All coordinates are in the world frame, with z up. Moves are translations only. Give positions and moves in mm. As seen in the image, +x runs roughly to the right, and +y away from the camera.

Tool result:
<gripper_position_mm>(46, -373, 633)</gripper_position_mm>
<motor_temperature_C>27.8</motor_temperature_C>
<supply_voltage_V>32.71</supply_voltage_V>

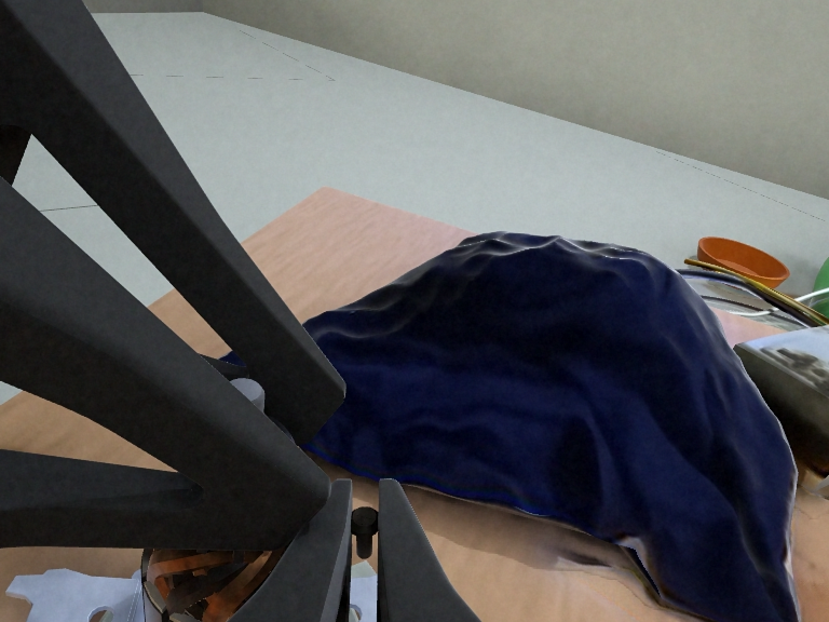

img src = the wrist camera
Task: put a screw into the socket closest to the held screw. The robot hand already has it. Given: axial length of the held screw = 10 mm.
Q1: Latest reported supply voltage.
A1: 32.71 V
